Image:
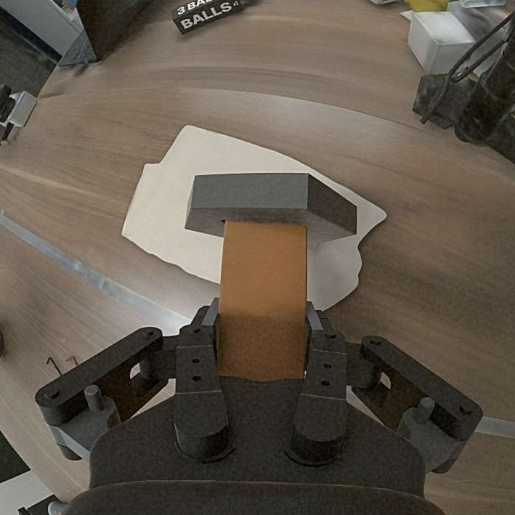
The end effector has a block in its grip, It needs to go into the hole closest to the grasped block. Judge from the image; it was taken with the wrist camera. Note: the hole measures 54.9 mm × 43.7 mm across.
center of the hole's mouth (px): [265, 230]
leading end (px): [265, 238]
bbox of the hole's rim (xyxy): [219, 219, 301, 239]
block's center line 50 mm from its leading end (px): [259, 324]
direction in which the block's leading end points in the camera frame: [0.07, -0.97, 0.24]
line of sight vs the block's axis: 70.6°
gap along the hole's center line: 7.9 mm
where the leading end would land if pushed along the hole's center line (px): [266, 225]
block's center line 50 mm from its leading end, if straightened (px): [259, 323]

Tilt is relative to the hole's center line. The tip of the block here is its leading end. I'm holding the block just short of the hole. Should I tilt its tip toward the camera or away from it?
Toward the camera.

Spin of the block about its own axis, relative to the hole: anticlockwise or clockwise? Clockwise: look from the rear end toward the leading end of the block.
clockwise

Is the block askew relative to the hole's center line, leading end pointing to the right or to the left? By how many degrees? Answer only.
left, 0.2°

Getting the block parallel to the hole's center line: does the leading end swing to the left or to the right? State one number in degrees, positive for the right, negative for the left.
0.2

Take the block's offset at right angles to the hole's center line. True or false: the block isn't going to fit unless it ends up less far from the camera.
False

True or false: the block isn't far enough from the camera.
True
